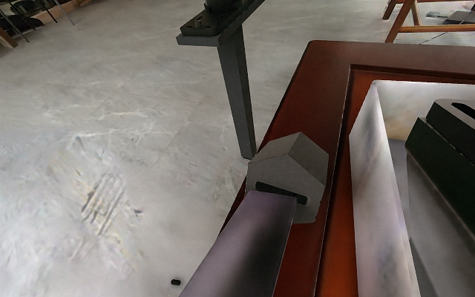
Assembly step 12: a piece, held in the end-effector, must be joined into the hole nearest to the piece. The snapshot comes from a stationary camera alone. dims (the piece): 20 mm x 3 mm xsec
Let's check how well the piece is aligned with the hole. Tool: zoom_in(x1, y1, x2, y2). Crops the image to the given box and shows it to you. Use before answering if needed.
zoom_in(190, 117, 370, 297)
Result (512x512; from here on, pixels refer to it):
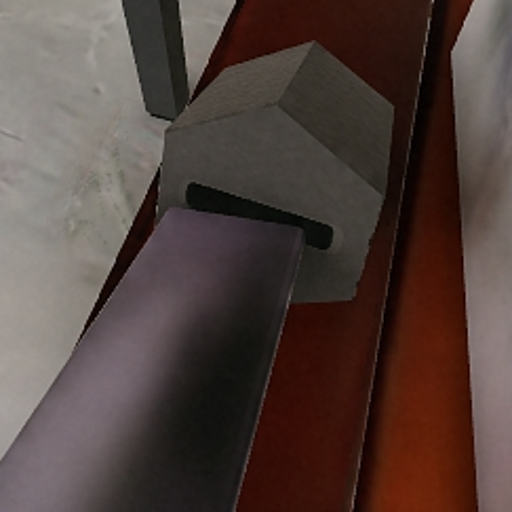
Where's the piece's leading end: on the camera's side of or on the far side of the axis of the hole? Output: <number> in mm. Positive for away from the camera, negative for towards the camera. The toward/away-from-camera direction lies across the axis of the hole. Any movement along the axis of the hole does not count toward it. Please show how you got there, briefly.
Leading end at (233, 225), hole at (255, 214)
Gap along the axis ≈ 1.4 mm
Pushed straight in, it lands at (236, 219)
Its miss has a component of 13.8 px away from the camera
Scale that way ≈ 5.67 px/mm
Offset = 13.8 / 5.67 = 2.4 mm
Answer: 2.4
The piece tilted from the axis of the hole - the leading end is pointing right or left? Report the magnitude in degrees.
1° left
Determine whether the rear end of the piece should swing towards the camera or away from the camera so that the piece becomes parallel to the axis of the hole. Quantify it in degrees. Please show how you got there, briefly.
If it were straight, the piece would be seen about 37° from end-on
It's seen about 38° from end-on
Its rear end leans 38 - 37 = 1° away from the camera, so its leading end points towards the camera
Answer: 1° towards
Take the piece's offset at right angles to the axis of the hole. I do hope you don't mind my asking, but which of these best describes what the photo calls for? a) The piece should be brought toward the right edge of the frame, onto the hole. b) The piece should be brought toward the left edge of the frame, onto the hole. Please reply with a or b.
a
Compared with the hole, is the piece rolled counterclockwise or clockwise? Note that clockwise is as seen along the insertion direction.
Counterclockwise
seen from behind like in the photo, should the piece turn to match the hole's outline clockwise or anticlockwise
clockwise
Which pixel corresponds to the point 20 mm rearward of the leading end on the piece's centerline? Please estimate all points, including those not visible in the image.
(186, 325)
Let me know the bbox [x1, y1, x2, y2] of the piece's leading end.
[168, 207, 305, 244]
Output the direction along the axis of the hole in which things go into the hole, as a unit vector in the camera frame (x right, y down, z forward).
[0.43, -0.33, 0.84]
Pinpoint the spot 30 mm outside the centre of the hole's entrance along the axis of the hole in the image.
(178, 379)
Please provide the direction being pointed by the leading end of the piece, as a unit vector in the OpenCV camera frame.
[0.42, -0.36, 0.84]
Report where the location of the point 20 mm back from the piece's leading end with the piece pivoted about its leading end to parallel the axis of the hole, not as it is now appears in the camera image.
(183, 321)
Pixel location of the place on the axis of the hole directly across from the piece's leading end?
(253, 220)
